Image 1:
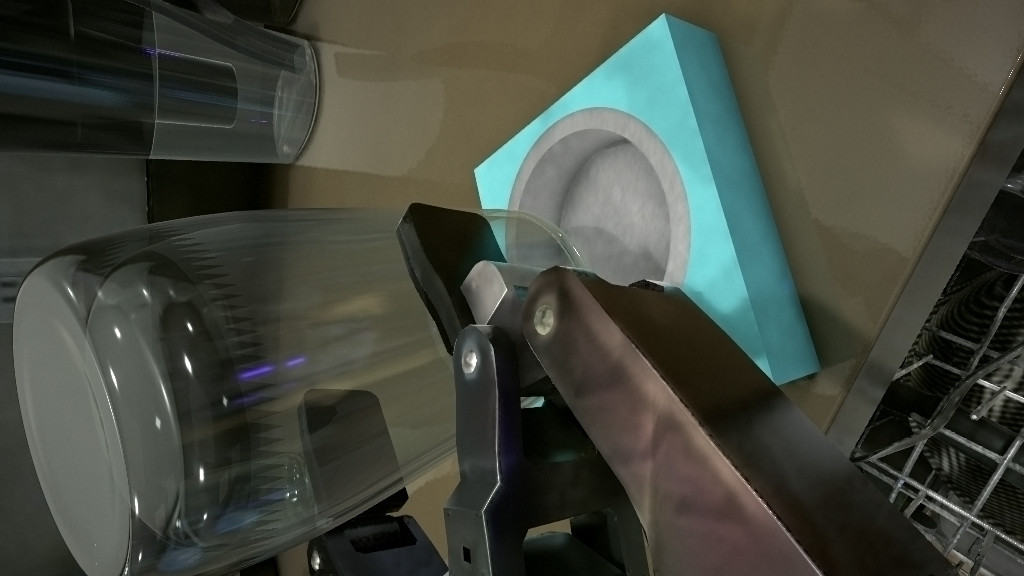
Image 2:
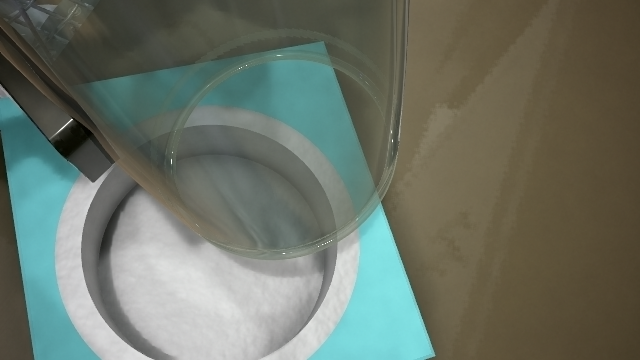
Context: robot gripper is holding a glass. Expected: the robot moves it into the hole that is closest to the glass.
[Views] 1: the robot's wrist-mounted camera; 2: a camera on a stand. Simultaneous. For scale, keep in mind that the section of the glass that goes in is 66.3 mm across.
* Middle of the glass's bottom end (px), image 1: (515, 303)
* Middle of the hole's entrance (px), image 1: (581, 237)
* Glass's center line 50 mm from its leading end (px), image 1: (410, 333)
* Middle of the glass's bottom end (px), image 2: (280, 149)
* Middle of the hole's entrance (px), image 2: (214, 238)
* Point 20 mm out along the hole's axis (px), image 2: (212, 217)
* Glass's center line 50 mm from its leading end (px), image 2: (233, 30)
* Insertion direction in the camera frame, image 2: [-0.16, 0.35, 0.92]
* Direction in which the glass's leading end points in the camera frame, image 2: [0.12, 0.42, 0.90]
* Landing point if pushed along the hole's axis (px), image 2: (275, 169)
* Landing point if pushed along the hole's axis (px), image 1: (549, 300)

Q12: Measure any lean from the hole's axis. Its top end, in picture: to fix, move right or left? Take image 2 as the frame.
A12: right

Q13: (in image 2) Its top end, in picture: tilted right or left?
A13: left

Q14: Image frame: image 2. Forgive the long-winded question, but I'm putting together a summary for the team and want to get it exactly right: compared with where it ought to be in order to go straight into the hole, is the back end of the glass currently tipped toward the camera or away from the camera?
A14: Away

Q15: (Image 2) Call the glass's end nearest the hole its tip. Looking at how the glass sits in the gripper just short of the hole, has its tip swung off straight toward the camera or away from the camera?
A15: Its tip has swung 3° toward the camera.

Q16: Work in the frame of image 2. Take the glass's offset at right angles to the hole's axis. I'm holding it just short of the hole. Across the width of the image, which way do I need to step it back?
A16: To the left.

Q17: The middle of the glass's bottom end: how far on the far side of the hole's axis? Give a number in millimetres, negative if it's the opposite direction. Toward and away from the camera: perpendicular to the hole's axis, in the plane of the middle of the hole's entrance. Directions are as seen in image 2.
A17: 22.9

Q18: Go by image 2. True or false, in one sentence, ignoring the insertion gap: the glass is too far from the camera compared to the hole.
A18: True, it is too far from the camera.
